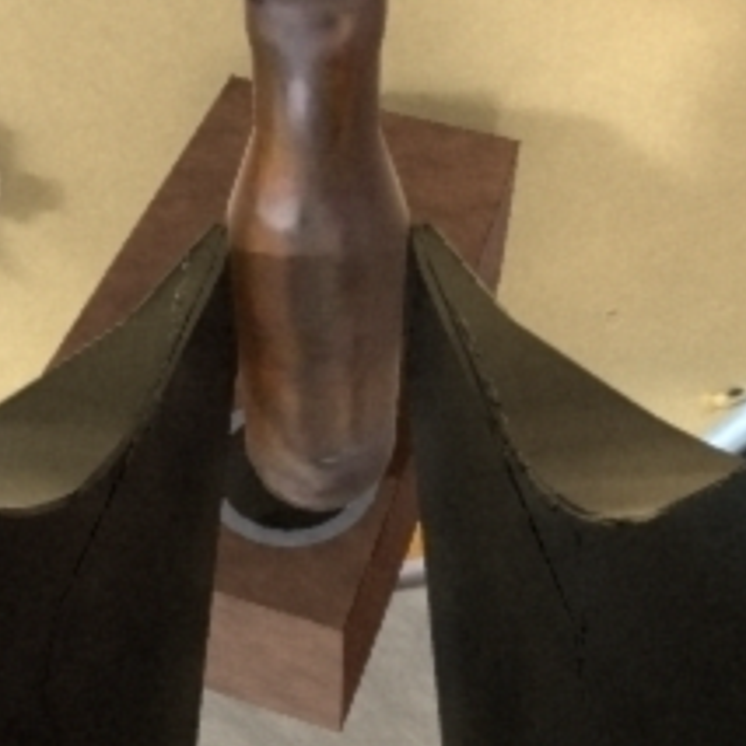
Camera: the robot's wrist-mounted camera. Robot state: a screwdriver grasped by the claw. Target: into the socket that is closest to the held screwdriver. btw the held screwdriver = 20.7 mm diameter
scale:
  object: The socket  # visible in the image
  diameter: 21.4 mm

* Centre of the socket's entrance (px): (289, 468)
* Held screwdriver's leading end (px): (320, 463)
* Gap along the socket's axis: 0.5 cm
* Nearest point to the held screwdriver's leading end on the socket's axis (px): (288, 451)
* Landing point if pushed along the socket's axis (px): (320, 480)
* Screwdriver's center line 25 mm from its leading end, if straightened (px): (319, 362)

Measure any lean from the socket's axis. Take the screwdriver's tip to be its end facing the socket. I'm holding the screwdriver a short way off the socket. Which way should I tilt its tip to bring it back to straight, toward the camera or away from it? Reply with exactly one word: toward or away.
away

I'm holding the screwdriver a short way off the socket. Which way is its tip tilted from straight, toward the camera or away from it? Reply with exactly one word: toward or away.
toward

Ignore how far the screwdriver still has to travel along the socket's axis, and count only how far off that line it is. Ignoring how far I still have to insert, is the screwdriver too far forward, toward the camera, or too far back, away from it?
It's too far forward.

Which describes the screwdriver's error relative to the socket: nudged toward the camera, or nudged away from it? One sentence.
It's nudged toward the camera.

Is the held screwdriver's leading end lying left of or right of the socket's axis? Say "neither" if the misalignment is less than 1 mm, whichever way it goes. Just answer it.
Right
